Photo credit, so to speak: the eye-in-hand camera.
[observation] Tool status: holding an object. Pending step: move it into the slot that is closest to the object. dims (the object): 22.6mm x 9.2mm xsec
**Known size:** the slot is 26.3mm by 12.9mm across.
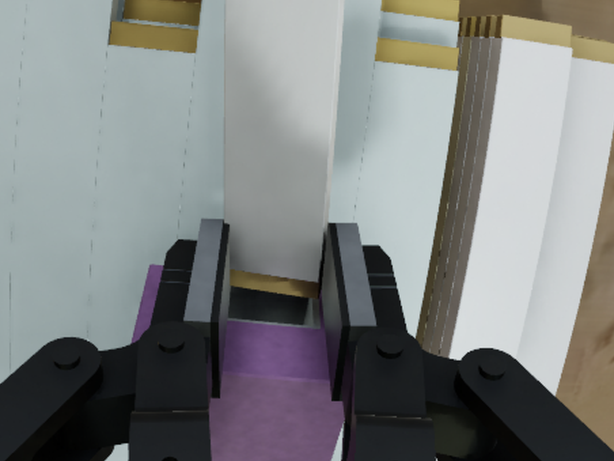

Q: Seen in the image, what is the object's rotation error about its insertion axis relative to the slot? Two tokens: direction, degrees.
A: clockwise 11.8
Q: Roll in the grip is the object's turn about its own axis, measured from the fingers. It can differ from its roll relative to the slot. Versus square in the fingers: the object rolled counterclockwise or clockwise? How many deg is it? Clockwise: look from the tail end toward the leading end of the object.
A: Clockwise, 11.9°
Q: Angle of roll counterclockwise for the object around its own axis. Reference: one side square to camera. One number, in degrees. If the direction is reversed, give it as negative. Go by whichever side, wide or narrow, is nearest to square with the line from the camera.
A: -10.4
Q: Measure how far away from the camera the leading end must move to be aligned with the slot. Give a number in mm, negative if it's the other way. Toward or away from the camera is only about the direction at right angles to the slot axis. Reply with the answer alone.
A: 0.1
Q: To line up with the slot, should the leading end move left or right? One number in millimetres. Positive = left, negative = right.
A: 2.8
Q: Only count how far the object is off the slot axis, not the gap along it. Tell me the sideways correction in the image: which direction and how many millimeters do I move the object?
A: Left, 2.8 mm
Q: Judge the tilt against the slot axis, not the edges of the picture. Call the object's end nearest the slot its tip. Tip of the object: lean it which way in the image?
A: Left
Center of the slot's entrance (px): (259,303)
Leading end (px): (273,287)
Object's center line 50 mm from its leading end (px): (282,92)
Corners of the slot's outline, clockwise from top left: (208,280), (311,291), (313,326), (204,315)
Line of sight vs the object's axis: 53.0°
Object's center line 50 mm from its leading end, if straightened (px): (304,100)
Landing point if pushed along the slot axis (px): (270,305)
